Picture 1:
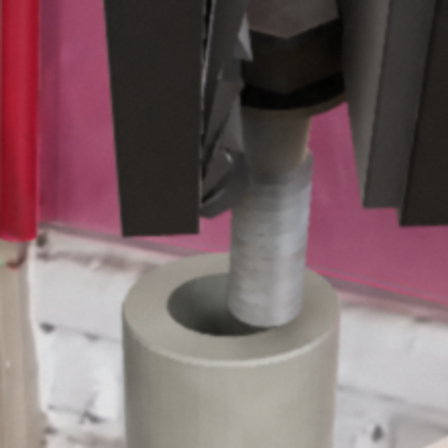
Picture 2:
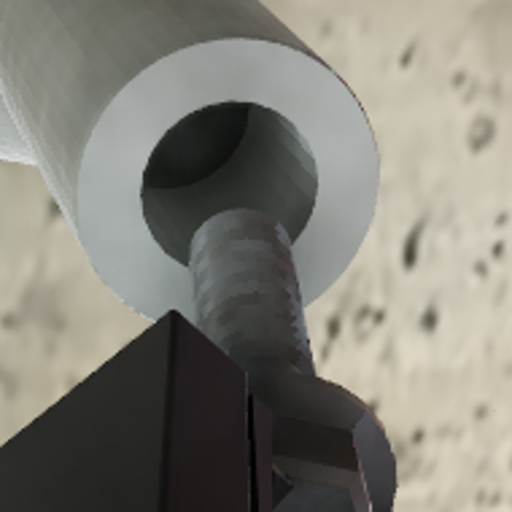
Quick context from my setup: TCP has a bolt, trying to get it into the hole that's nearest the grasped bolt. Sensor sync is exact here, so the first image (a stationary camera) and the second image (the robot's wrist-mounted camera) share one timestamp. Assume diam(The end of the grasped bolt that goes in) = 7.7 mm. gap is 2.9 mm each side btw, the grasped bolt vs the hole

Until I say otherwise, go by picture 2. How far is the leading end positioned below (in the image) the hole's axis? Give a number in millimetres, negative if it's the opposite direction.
4.6
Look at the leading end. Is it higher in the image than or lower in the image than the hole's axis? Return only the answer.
lower
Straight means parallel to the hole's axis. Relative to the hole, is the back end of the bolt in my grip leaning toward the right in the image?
No
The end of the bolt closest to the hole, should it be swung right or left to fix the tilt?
It should be swung left.
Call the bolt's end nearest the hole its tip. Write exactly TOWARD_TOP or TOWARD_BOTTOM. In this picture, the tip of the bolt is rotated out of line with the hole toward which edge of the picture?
TOWARD_TOP
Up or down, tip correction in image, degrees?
Down 9°
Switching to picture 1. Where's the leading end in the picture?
(264, 301)
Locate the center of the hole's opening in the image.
(229, 303)
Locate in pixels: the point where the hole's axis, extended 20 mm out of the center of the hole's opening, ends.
(231, 136)
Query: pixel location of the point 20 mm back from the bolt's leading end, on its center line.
(273, 154)
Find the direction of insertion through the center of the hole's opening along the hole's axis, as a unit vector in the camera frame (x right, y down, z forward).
[0.12, 0.82, 0.56]
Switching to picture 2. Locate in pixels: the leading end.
(240, 254)
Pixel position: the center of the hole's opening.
(230, 188)
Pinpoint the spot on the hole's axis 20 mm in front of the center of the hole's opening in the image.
(297, 275)
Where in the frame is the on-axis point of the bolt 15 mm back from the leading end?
(255, 357)
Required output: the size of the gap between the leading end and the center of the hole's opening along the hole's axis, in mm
1.9
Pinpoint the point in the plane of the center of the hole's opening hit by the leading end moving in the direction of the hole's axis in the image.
(234, 246)
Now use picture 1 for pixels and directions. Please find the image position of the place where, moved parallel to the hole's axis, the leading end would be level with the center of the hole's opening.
(264, 316)
